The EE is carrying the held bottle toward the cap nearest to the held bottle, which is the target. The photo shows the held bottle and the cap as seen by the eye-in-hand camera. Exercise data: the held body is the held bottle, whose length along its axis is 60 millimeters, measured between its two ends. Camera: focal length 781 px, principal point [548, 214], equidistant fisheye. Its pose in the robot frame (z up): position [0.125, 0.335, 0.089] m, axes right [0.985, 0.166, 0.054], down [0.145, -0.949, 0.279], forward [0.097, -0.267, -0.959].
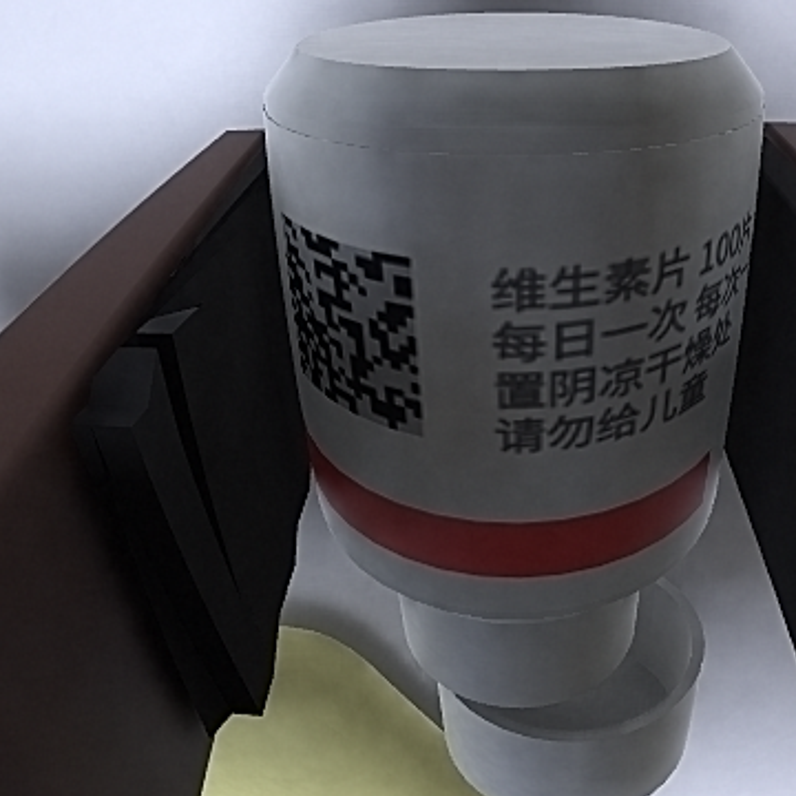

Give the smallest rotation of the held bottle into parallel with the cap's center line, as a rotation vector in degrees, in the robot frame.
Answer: [-4, -1, 0]

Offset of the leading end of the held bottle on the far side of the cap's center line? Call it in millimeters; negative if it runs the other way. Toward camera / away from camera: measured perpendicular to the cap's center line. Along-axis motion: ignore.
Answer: -1.2

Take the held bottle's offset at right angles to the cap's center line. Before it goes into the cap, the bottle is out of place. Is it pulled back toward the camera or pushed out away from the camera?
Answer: Pulled back

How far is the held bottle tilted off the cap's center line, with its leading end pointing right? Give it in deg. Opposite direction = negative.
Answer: 0

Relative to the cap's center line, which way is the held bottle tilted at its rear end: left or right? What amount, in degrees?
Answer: 0°

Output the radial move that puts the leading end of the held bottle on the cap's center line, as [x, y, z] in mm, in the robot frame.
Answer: [5.5, 0.9, -0.9]

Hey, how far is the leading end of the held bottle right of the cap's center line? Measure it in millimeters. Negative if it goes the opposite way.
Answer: -5.5

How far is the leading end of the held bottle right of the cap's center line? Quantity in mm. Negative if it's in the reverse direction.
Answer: -5.5

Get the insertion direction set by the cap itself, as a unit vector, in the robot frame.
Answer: [0.16, -0.99, 0.00]

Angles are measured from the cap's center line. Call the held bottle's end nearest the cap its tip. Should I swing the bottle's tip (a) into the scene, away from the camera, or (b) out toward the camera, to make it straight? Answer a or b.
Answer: b

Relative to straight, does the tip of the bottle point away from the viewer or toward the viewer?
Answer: away

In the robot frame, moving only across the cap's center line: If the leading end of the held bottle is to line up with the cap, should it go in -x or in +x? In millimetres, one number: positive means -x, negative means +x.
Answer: -5.5

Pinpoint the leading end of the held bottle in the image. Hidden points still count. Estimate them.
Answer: [519, 615]

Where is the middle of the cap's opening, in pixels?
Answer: [569, 635]

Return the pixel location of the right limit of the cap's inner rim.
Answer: [691, 631]

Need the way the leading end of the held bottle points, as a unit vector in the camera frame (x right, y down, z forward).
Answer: [-0.01, 0.94, 0.35]

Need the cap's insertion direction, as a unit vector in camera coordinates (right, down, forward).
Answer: [-0.01, 0.96, 0.28]

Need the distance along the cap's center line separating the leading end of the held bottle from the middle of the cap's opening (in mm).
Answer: 4.6 mm

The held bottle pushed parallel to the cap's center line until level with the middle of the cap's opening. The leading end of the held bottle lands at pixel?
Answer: [520, 643]
